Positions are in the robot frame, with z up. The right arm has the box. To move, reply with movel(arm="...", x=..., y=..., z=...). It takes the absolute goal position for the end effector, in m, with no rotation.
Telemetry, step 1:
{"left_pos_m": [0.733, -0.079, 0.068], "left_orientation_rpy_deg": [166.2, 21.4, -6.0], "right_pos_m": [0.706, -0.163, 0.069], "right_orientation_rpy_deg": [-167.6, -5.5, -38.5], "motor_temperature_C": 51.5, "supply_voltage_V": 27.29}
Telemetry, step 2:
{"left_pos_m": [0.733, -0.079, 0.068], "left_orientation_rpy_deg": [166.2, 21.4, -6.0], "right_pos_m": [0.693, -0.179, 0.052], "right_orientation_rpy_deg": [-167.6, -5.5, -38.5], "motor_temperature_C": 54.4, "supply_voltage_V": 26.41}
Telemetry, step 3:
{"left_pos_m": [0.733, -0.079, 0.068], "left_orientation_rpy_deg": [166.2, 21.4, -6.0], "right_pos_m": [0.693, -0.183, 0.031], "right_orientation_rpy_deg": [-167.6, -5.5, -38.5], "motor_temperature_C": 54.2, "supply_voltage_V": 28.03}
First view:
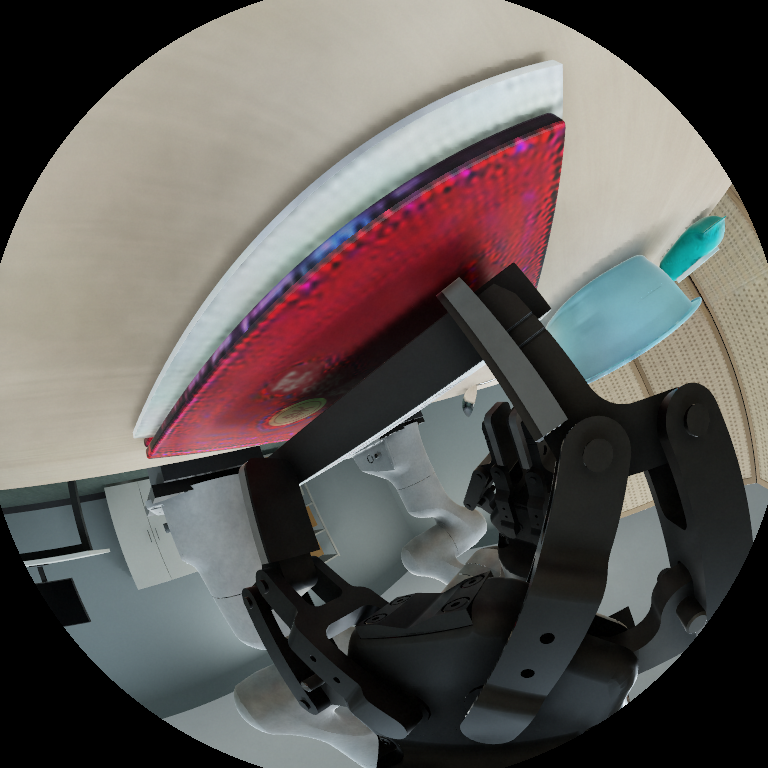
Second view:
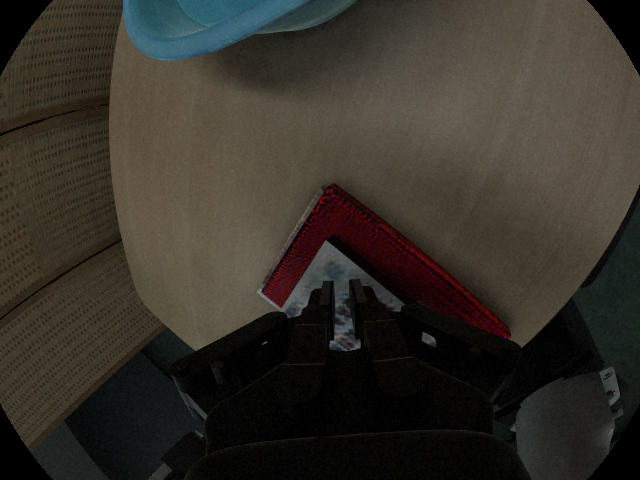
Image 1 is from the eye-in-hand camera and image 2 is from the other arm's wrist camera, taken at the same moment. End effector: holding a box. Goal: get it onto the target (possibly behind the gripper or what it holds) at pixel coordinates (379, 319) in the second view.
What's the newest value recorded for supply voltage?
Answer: 28.03 V
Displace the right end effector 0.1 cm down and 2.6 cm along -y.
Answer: movel(arm="right", x=0.693, y=-0.209, z=0.030)
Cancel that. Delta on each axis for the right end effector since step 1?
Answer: [-0.013, -0.020, -0.038]
